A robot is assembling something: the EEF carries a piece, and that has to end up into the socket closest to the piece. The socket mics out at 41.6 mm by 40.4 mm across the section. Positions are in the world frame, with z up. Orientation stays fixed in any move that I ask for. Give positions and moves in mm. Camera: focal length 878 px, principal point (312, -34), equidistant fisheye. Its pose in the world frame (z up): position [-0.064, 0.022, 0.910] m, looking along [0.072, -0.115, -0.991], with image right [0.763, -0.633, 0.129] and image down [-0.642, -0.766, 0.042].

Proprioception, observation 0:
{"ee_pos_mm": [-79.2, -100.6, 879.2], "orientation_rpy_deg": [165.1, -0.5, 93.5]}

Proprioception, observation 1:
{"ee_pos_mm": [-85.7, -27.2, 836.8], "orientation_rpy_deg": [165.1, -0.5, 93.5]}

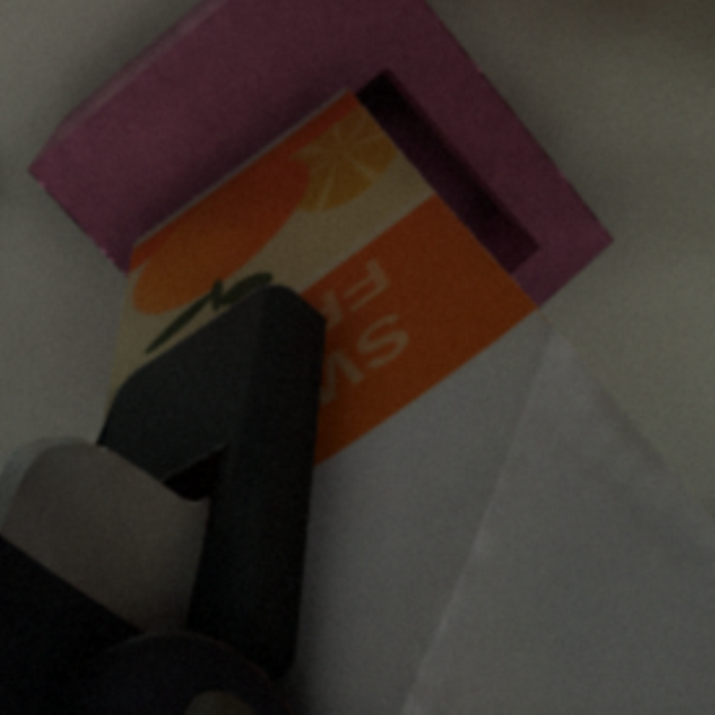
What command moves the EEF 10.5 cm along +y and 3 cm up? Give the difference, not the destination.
[0.0, 105.0, 30.0]
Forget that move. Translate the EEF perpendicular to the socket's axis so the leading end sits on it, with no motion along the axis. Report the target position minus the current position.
[6.0, -4.3, 0.0]
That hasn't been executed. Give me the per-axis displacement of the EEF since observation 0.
[-6.5, 73.4, -42.4]
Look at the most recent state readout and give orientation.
[165.1, -0.5, 93.5]
